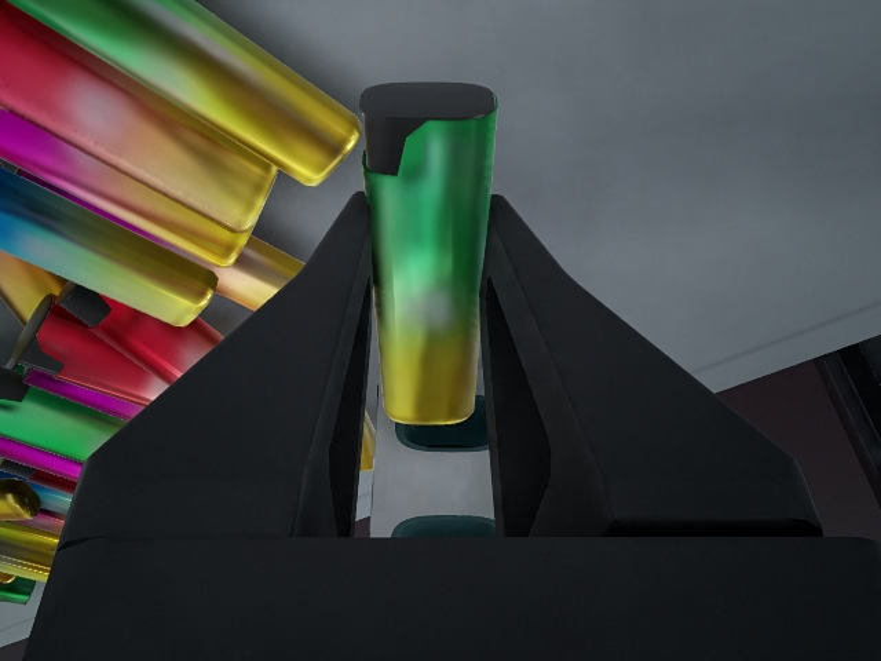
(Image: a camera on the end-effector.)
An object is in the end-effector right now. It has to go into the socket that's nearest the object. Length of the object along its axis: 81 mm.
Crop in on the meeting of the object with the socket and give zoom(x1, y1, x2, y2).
zoom(260, 170, 680, 590)
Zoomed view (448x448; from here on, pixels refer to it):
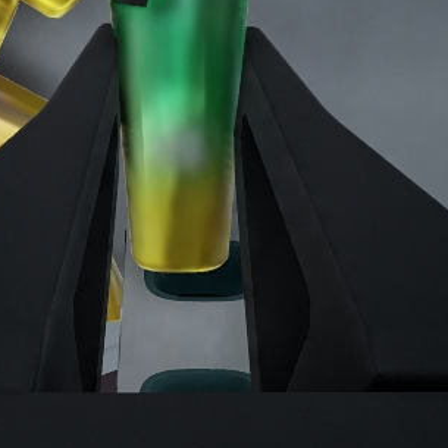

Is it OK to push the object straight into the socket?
Not yet. Swing the object's rear end 12° toward the viewer, pivoting on its leading end. Move the object 5.5 mm to the right and 2.9 mm away from the viewer. Then push it straight in.

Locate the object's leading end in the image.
(180, 255)

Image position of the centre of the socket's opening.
(203, 269)

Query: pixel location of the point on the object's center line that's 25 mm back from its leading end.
(179, 181)

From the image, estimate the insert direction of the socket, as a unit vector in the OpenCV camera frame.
[-0.03, 0.48, 0.88]

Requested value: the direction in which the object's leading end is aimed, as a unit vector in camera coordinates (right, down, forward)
[-0.01, 0.66, 0.75]

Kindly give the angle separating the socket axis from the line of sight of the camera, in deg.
21

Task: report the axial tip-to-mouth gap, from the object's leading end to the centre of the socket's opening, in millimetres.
14.7

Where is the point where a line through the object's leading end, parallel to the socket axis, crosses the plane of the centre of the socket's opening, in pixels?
(179, 279)
